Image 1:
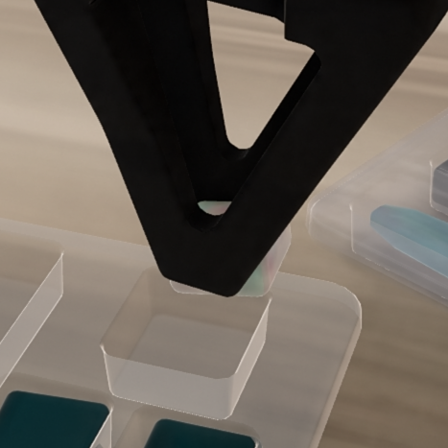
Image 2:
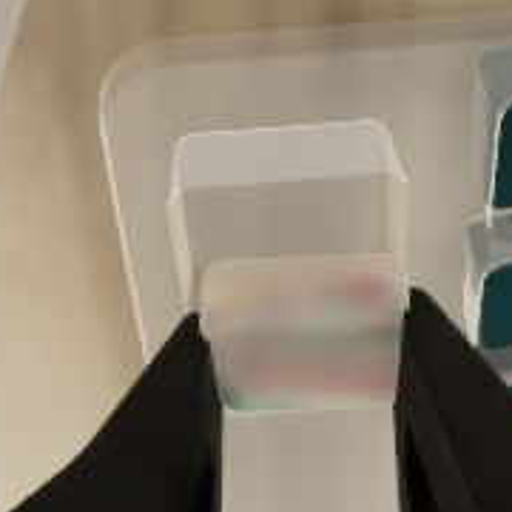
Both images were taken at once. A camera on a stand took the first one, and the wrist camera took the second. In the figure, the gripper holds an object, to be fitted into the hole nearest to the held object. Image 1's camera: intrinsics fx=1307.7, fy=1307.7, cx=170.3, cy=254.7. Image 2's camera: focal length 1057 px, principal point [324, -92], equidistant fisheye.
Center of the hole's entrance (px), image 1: [187, 318]
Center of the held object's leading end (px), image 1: [233, 270]
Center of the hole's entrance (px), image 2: [292, 263]
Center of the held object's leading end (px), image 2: [308, 298]
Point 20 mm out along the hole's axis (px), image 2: [308, 388]
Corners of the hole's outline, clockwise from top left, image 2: [163, 191], [412, 172], [404, 321], [186, 340]
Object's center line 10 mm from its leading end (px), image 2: [309, 376]
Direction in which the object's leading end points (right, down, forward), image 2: [-0.03, -0.58, 0.81]
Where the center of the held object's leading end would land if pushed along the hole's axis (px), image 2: [295, 207]
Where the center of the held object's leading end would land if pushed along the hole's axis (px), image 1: [233, 330]

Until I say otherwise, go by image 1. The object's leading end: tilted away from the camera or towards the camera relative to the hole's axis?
Towards

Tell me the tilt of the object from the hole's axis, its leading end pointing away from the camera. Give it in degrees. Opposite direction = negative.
-7.5

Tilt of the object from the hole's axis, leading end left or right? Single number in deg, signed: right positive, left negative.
6.5

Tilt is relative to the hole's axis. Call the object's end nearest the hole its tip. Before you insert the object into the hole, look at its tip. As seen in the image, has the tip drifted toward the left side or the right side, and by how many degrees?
The right side, 6.5 degrees

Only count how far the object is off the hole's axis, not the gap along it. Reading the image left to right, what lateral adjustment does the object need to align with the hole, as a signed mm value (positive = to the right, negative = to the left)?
-8.8 mm

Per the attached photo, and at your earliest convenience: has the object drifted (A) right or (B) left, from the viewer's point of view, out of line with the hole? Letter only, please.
A

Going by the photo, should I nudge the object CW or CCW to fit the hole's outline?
Nudge it 2.8° CW.

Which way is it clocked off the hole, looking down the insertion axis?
Counterclockwise

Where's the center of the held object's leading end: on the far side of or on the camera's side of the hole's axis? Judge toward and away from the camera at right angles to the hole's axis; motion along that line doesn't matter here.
Camera's side

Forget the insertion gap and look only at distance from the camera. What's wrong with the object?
Too close to the camera.
